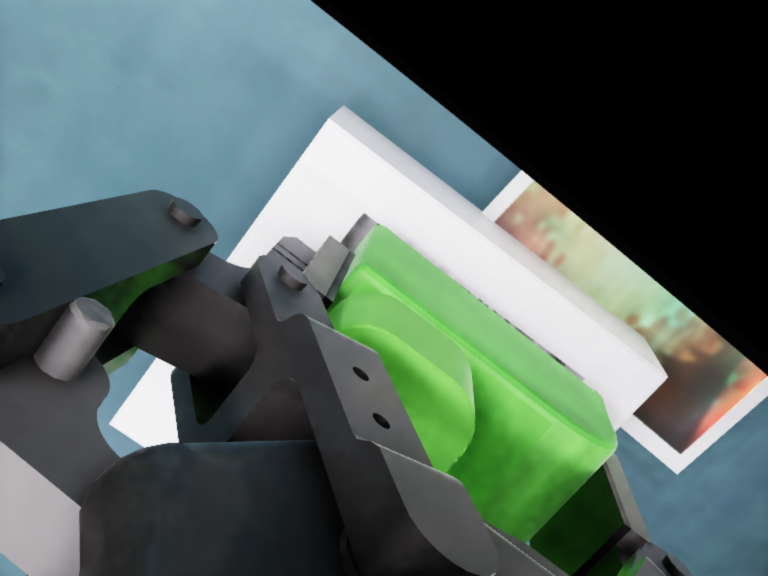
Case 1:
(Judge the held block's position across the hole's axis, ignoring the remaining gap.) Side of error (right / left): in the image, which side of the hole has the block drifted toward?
Right

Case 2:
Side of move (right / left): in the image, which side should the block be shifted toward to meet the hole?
Left

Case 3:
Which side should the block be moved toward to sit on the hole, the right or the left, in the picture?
left

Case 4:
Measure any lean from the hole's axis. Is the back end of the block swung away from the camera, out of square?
No

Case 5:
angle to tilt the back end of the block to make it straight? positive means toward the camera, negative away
-2.7°

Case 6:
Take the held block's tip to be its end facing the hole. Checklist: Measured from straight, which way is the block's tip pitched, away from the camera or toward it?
The tip is pitched 2.7° away from the camera.

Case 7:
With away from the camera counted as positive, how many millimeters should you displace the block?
3.0 mm
